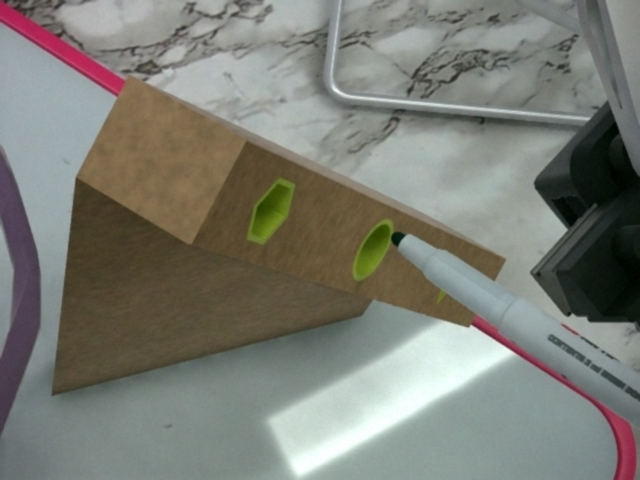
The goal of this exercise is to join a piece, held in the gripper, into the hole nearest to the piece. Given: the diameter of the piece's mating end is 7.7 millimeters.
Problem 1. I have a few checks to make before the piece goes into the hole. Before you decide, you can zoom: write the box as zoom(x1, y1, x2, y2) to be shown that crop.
zoom(340, 140, 520, 320)
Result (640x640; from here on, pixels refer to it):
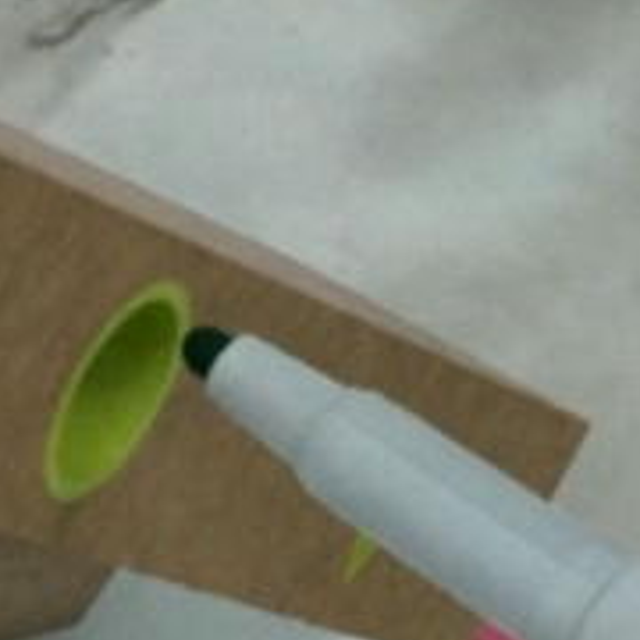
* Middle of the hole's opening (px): [118, 391]
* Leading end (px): [186, 337]
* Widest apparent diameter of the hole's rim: 204 px
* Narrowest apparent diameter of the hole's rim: 76 px
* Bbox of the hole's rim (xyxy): [56, 299, 178, 481]
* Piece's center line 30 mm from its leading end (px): [547, 581]
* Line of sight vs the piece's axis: 65.6°
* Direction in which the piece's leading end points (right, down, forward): [-0.74, -0.51, 0.44]
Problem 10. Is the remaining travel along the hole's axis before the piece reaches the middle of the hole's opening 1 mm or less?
No
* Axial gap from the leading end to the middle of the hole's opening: 4.6 mm
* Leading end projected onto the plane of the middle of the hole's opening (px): [130, 305]
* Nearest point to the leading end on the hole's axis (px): [173, 422]
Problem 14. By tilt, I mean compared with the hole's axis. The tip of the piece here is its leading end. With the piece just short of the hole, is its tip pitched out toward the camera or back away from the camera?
Back away from the camera
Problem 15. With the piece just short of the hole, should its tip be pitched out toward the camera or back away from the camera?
Out toward the camera
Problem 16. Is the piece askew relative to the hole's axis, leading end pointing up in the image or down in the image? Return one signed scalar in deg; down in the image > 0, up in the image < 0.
-4.4
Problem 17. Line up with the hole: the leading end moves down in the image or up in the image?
Down
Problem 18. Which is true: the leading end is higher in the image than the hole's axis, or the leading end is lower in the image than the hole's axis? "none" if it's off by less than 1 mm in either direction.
Higher
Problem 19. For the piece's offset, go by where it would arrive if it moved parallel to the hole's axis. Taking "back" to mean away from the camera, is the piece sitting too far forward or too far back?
too far forward
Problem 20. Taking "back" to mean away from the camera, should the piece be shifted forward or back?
back
